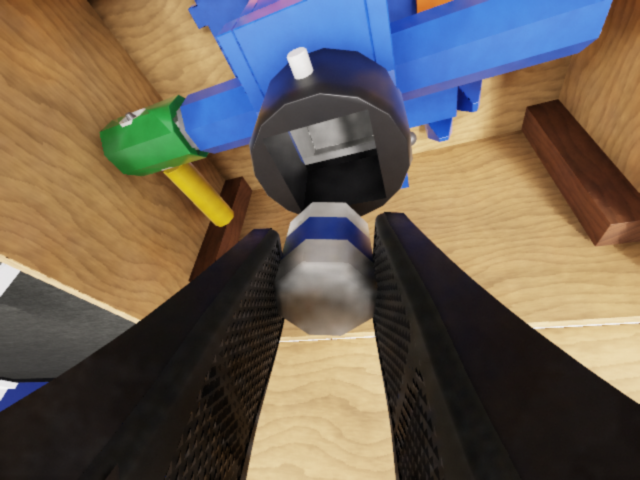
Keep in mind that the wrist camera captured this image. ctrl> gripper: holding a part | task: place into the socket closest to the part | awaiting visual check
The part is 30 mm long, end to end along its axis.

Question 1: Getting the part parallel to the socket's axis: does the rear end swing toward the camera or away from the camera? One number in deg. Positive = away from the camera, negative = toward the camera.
19

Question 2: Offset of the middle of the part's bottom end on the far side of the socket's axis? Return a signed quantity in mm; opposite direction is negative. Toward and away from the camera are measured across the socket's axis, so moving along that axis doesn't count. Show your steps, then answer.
Leading end at [329, 232], socket at [329, 171]
Gap along the axis ≈ 11.6 mm
Pushed straight in, it lands at [330, 204]
Its miss has a component of 32.9 px away from the camera
Scale that way ≈ 2.43 px/mm
Offset = 32.9 / 2.43 = 13.5 mm
Answer: 13.5
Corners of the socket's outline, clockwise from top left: [260, 138], [368, 108], [386, 198], [302, 213]
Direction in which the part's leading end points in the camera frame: [0.06, -0.56, 0.83]
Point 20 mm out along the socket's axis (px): [326, 225]
